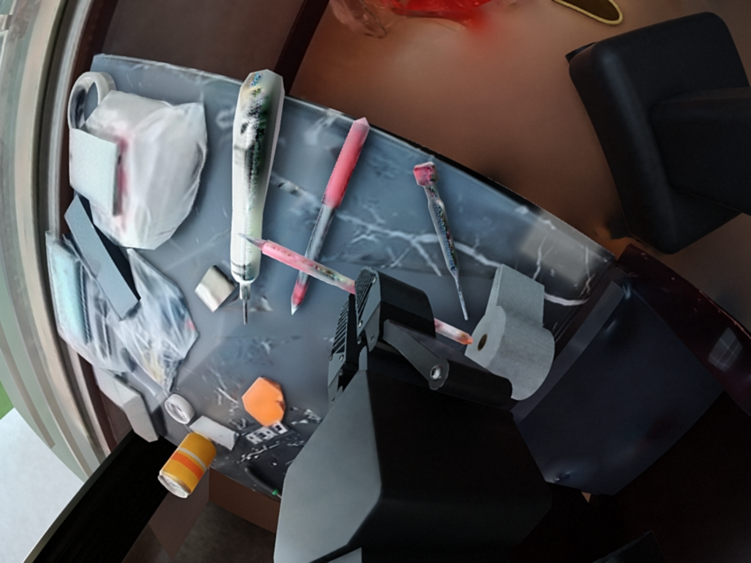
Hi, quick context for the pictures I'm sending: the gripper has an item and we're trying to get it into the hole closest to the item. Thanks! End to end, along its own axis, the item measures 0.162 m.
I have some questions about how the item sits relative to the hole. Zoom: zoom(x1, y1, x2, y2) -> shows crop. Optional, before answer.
zoom(420, 290, 520, 390)
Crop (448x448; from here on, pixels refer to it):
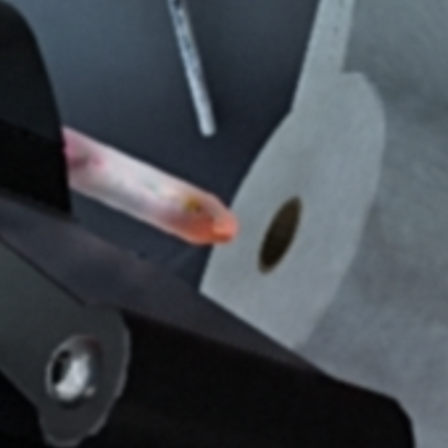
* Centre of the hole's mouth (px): (279, 235)
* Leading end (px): (229, 231)
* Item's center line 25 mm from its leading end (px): (88, 167)
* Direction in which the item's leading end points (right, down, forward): [0.89, 0.42, 0.17]
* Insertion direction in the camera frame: [0.91, 0.42, 0.00]
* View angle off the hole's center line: 68.9°
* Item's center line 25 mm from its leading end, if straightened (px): (80, 163)
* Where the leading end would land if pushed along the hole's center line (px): (265, 246)

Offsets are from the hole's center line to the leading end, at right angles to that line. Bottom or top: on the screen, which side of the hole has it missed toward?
bottom

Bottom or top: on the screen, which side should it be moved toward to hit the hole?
top

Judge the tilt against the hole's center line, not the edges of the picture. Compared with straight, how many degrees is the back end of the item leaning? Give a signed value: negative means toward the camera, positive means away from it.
-9.9°

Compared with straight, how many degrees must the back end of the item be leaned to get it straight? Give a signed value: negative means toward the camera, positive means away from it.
+9.9°

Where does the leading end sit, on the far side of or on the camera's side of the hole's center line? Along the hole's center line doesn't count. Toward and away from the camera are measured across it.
Far side

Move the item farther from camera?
No
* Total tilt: 9.9°
